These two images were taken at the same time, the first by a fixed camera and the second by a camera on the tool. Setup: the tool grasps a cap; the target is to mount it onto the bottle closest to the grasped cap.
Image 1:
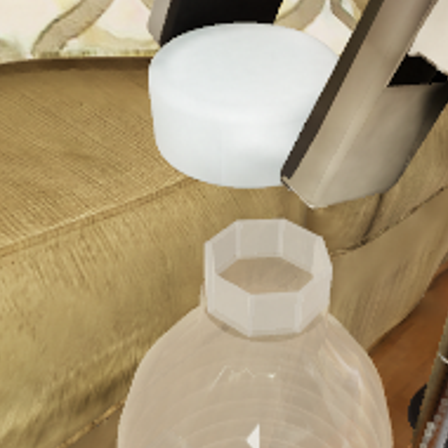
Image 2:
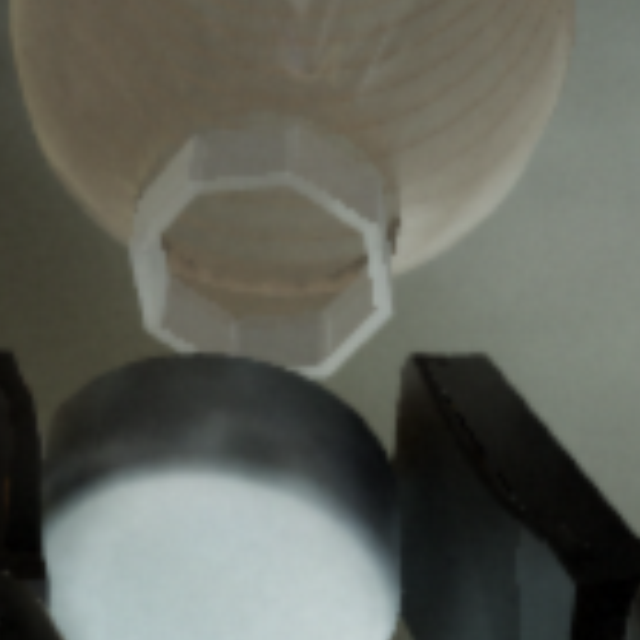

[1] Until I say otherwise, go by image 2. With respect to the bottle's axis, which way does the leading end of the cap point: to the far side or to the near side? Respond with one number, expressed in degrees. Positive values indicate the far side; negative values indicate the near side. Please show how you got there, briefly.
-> If it were straight, the cap would be seen about 40° from end-on
It's seen about 44° from end-on
Its back end leans 44 - 40 = 4° to the far side, so its leading end points to the near side
Answer: -4
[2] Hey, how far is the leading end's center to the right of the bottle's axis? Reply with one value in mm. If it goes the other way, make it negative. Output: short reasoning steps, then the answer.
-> Leading end at x=211, y=487, bottle at x=259, y=281
Gap along the axis ≈ 26.0 mm
Pushed straight on, it lands at x=226, y=309
Its miss has a component of 30.3 px left
Scale that way ≈ 10.87 px/mm
Offset = 30.3 / 10.87 = 2.8 mm
Answer: -2.8
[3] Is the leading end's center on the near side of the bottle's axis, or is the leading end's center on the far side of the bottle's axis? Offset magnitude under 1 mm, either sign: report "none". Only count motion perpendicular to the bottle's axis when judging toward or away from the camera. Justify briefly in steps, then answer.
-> Image 2: leading end at x=211, y=487, bottle at x=259, y=281
Image 1: leading end at x=249, y=133, bottle at x=268, y=255
Let g be the gap along the axis, d the offset away from image 2's camera, and s the offset to the right in image 2
s ≈ -2.8 mm
In image 2 it looks 17.5 mm out along the axis: 0.56 g + 0.83 d + 0.01 s = 17.5
In image 1 it looks 19.6 mm out along the axis: 0.76 g - 0.44 d - 0.47 s = 19.6
Solving: g = 26.1 mm, d = 3.5 mm
Answer: Far side
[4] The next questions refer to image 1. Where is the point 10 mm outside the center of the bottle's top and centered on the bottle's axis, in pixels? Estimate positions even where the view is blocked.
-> x=271, y=212
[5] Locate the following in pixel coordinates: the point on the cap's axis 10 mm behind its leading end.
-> x=248, y=78
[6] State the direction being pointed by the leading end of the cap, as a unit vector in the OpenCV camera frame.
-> [-0.04, 0.77, 0.64]
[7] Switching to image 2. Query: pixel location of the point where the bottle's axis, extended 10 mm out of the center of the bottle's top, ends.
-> x=255, y=343
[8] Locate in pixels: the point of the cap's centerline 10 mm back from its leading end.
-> x=204, y=574
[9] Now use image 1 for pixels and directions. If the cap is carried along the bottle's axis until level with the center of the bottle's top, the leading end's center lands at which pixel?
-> x=243, y=255
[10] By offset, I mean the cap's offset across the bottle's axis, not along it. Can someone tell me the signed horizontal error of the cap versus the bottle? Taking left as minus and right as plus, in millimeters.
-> -4.5 mm
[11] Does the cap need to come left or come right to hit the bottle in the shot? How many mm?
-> Right, 4.5 mm
